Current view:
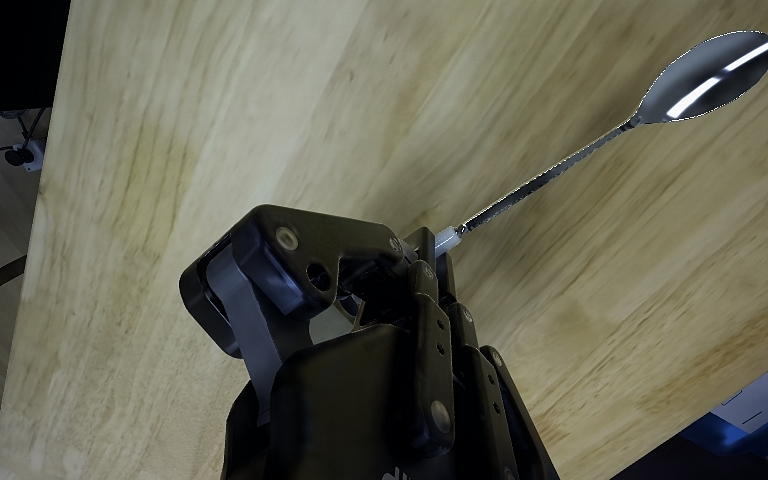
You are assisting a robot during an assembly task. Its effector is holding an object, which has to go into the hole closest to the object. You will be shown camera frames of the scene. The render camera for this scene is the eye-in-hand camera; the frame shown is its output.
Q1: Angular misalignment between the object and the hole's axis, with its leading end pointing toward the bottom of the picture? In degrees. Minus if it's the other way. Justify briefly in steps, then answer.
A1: Leading end at (354, 298)
50 mm back along its center line: (436, 246)
If it were straight, that would be at (431, 238)
The difference has a component of 9.5 px toward the bottom of the picture
At about 2.19 px/mm, that's 9.5 / 2.19 = 4.3 mm
Its rear end leans asin(4.3 / 50) = 5° that way, so its leading end points toward the top of the picture
Answer: -5
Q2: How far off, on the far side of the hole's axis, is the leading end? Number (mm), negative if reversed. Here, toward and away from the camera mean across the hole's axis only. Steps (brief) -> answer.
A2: Leading end at (354, 298), hole at (348, 303)
Gap along the axis ≈ 1.3 mm
Pushed straight in, it lands at (352, 299)
Its miss has a component of 5.4 px to the far side
Scale that way ≈ 0.98 px/mm
Offset = 5.4 / 0.98 = 5.5 mm
Answer: 5.5
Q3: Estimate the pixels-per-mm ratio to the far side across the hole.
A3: 1.0
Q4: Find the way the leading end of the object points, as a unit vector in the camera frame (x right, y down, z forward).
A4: [-0.78, 0.53, 0.34]
